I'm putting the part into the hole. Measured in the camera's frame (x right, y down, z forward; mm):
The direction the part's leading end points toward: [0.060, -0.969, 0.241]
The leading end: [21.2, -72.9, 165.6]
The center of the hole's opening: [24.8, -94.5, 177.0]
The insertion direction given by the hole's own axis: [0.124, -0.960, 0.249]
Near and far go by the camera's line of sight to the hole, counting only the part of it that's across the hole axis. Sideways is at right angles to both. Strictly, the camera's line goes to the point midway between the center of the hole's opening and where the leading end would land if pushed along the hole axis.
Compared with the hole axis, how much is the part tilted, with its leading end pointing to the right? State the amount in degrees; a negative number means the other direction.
-3.6
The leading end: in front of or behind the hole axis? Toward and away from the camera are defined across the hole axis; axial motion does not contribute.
in front
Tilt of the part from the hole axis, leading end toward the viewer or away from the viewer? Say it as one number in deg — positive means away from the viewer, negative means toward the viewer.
-0.8
